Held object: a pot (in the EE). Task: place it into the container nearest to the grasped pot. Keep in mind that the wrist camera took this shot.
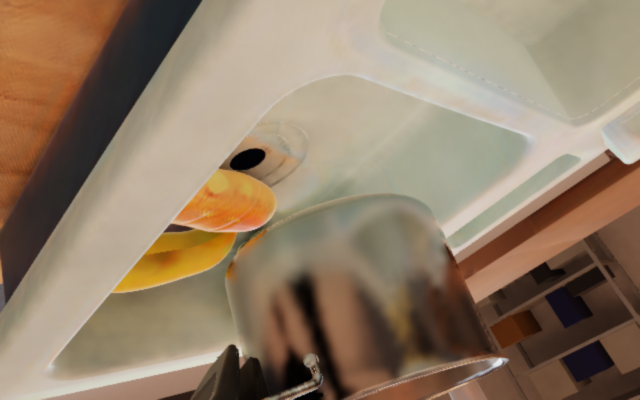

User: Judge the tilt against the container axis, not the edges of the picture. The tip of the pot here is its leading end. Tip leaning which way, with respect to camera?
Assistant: Away from the camera.

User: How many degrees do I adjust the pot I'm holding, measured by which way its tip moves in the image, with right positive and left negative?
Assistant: -6.1°

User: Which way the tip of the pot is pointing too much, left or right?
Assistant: It points too much to the right.

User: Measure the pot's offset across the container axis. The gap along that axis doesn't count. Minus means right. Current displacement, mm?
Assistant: -14.6 mm

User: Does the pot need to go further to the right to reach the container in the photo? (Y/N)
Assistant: N

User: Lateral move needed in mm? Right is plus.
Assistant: -14.6 mm

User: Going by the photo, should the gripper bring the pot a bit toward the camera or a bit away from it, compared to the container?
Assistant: A bit away from the camera, 19.7 mm.
